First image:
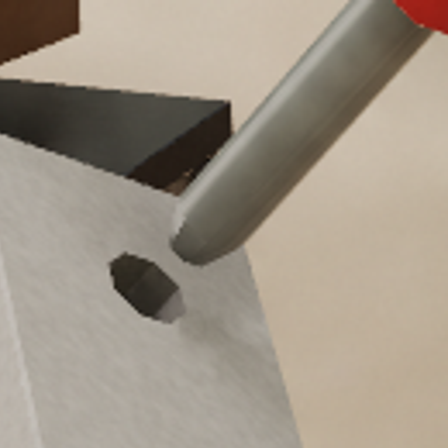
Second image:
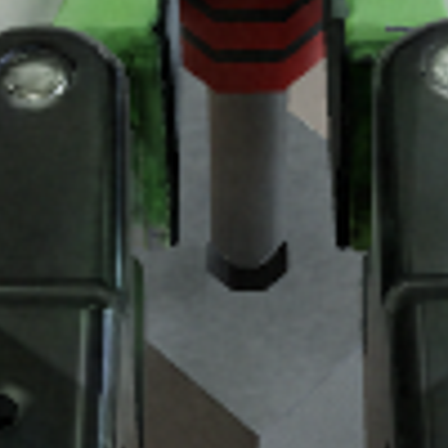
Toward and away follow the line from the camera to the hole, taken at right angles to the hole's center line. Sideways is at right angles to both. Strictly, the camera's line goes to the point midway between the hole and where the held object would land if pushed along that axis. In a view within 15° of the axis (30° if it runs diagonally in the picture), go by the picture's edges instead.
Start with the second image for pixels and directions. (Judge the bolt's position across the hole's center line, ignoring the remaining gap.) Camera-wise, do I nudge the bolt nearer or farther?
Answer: farther
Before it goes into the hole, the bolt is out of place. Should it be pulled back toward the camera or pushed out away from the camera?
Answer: Pushed out
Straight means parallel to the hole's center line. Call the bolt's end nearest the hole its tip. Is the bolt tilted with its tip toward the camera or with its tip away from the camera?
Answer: It's tilted 2° with its tip toward the camera.
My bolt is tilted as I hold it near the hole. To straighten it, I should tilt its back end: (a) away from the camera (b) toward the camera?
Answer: b
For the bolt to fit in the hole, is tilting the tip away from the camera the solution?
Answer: Yes
